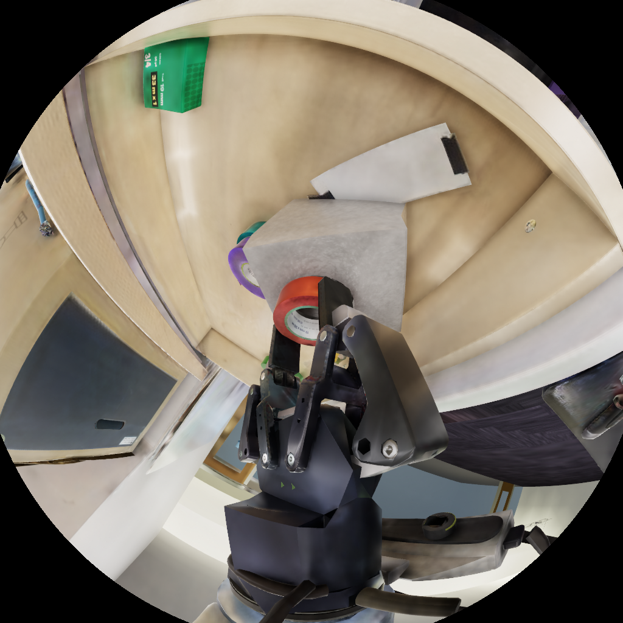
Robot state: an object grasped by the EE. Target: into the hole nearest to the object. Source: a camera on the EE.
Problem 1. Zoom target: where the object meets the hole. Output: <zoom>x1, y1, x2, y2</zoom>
<zoom>230, 220, 360, 350</zoom>
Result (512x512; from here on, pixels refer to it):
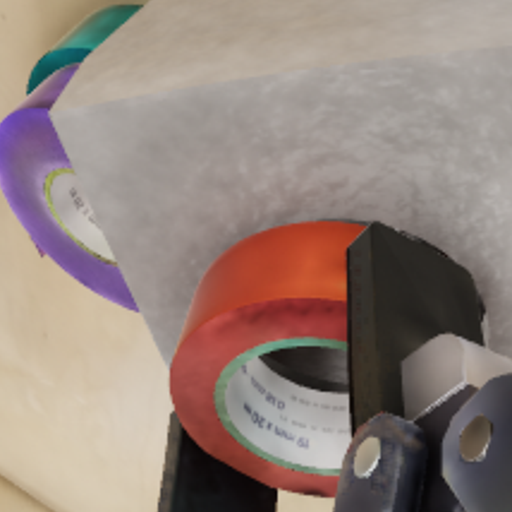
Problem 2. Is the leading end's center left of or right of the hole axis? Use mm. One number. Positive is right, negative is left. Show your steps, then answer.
Leading end at (333, 333), hole at (345, 334)
Gap along the axis ≈ 0.9 mm
Pushed straight in, it lands at (333, 329)
Its miss has a component of 12.3 px left
Scale that way ≈ 5.46 px/mm
Offset = 12.3 / 5.46 = 2.3 mm
Final answer: -2.3
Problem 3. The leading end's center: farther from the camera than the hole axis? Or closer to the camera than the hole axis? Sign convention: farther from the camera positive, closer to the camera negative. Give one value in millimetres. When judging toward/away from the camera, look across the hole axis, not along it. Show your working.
Leading end at (333, 333), hole at (345, 334)
Gap along the axis ≈ 0.9 mm
Pushed straight in, it lands at (333, 329)
Its miss has a component of 2.6 px closer to the camera
Scale that way ≈ 3.83 px/mm
Offset = 2.6 / 3.83 = 0.7 mm
Final answer: -0.7
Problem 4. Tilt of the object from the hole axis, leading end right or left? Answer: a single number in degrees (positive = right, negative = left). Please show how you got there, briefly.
Leading end at (333, 333)
10 mm back along its center line: (326, 373)
If it were straight, that would be at (326, 373)
The difference has a component of 0.5 px right
At about 5.72 px/mm, that's 0.5 / 5.72 = 0.1 mm
Its tail end leans asin(0.1 / 10) = 1° that way, so its leading end points left
Final answer: -1
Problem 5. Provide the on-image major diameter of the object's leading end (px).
285 px
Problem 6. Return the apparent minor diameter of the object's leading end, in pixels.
204 px
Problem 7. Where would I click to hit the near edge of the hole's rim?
(364, 220)
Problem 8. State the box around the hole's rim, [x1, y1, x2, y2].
[202, 219, 488, 427]
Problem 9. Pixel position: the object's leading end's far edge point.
(319, 423)
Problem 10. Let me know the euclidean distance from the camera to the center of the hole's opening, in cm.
16.6 cm
